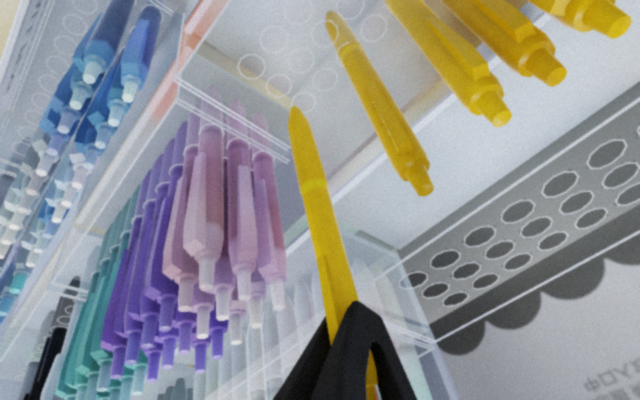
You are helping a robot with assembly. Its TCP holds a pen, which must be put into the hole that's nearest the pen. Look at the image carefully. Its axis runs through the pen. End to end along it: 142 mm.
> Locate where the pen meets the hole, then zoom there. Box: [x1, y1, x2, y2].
[250, 60, 350, 160]
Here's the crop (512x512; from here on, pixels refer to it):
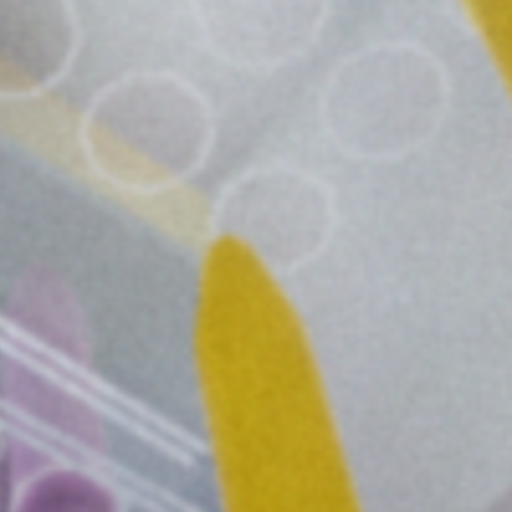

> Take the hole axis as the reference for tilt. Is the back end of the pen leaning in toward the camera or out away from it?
away

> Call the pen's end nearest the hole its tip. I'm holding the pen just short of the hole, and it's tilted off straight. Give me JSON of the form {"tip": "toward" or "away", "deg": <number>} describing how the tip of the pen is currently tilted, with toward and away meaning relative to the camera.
{"tip": "toward", "deg": 10.3}

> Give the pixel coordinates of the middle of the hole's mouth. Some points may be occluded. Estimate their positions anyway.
(272, 220)

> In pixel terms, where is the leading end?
(225, 241)

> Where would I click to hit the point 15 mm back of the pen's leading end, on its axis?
(252, 350)

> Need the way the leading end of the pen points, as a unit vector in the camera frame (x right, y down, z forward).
[-0.21, -0.82, 0.54]

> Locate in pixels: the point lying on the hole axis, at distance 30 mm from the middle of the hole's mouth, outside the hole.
(319, 400)

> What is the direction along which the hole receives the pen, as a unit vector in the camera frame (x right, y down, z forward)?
[-0.17, -0.71, 0.68]

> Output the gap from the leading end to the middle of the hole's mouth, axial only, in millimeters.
4

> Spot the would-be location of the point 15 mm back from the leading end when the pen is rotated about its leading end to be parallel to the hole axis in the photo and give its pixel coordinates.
(245, 330)

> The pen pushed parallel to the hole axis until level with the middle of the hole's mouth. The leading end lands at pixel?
(220, 218)

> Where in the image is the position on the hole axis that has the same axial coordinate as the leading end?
(278, 243)
